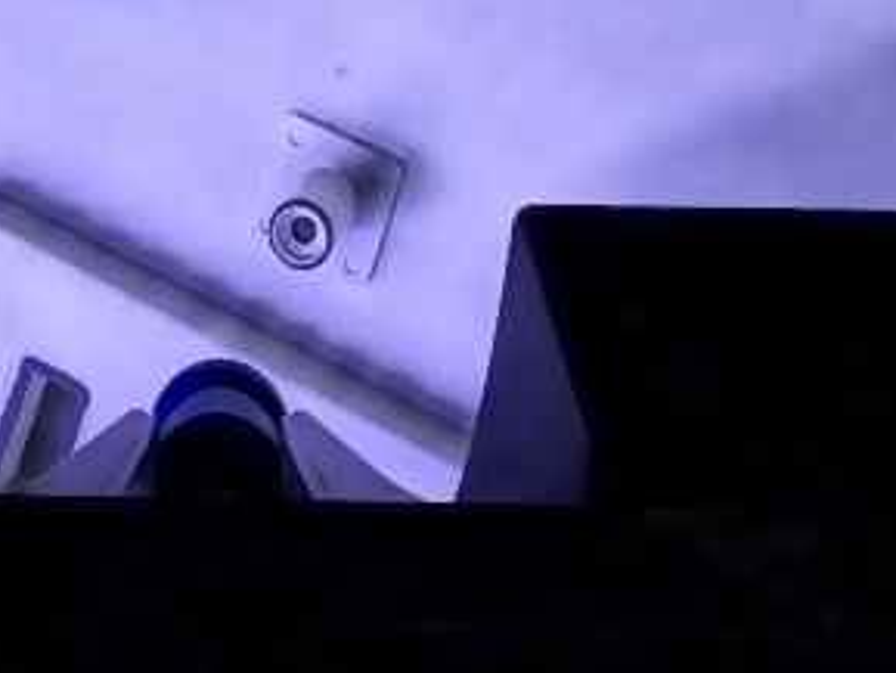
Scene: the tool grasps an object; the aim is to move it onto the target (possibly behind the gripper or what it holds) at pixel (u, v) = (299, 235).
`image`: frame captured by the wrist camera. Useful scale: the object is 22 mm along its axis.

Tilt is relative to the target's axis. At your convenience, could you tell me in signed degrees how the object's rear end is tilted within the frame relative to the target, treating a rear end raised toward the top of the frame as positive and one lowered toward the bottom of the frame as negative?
+4°

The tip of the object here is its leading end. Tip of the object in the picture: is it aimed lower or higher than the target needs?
lower

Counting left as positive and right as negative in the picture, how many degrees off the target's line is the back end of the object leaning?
-16°

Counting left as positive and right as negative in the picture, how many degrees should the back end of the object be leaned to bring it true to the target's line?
16°

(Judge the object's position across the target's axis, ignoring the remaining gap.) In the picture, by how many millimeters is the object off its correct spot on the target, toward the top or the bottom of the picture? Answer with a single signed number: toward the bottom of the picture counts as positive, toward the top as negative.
+8.1 mm

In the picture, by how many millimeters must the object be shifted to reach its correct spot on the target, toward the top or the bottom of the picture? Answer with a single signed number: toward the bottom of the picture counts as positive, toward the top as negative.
-8.1 mm

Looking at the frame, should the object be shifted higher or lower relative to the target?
Higher
